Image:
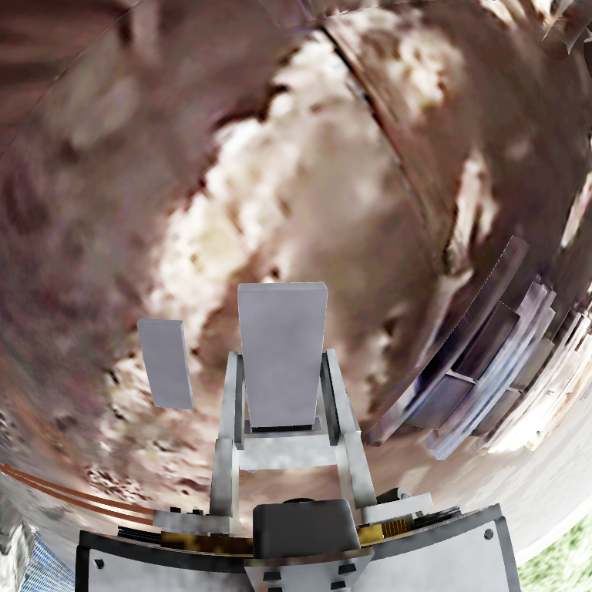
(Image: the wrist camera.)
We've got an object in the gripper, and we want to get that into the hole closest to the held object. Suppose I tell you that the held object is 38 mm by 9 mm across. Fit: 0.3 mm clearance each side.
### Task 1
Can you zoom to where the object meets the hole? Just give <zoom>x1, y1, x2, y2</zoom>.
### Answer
<zoom>150, 210, 420, 480</zoom>
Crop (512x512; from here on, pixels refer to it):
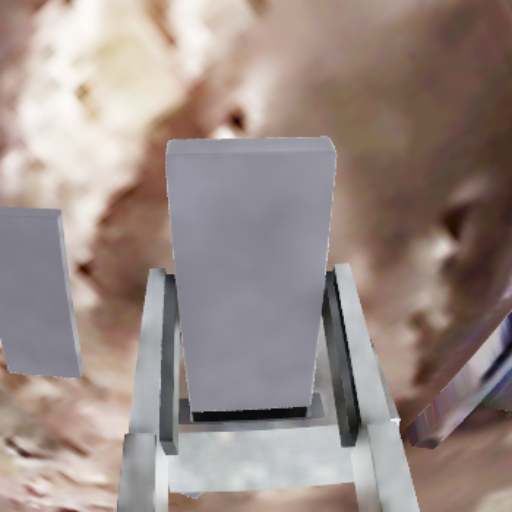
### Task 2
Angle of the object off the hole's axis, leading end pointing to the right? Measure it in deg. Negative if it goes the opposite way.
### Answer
-0.4
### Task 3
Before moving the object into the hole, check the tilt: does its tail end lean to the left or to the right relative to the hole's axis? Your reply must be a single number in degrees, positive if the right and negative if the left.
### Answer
+0.4
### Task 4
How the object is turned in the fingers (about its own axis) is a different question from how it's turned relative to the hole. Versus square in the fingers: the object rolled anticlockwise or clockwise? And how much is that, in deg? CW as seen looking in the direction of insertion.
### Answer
0.8 deg anticlockwise
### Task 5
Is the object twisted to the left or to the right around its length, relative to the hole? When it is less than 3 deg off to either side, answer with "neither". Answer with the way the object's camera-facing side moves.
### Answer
neither
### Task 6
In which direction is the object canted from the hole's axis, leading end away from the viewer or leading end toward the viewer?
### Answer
away
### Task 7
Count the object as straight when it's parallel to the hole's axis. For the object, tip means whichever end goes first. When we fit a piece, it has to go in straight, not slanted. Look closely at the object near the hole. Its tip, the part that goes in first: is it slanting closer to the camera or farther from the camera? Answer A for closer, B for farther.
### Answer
B
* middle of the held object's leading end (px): (250, 400)
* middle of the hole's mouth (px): (250, 409)
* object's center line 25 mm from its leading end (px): (250, 347)
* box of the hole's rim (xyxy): [190, 395, 311, 421]
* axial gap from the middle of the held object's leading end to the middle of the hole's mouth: 3.9 mm
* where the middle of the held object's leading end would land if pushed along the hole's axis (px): (250, 407)
